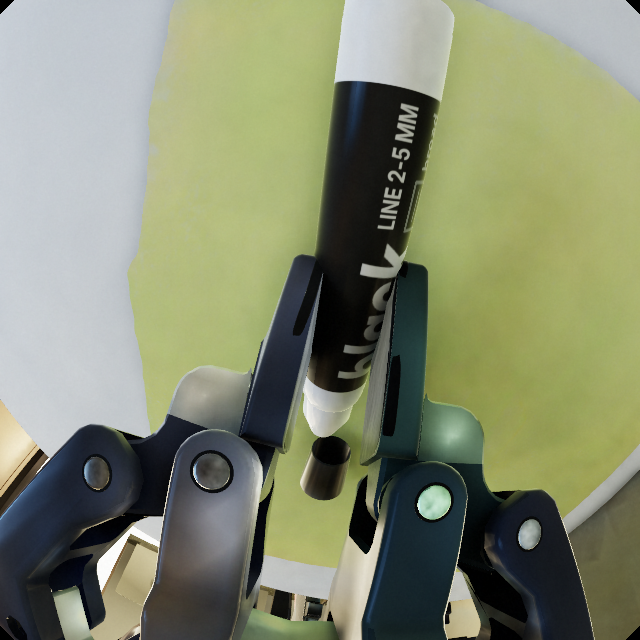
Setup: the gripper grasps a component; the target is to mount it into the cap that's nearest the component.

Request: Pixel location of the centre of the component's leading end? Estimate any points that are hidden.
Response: [322, 427]
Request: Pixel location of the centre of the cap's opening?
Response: [331, 450]
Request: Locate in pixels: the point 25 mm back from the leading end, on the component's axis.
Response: [334, 376]
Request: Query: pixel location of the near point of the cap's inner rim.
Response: [327, 464]
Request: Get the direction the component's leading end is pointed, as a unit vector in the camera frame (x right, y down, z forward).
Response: [-0.12, 0.80, 0.59]
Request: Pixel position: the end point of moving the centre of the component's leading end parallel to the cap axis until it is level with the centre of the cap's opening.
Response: [315, 459]
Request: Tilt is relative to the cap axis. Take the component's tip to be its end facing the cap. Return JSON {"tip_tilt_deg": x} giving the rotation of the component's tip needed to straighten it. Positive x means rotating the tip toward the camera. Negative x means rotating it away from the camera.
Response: {"tip_tilt_deg": 10}
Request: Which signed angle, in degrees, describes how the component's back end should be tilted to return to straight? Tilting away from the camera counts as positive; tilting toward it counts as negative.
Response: +10°
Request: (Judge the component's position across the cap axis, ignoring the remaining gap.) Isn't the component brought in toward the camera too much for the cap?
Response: Yes
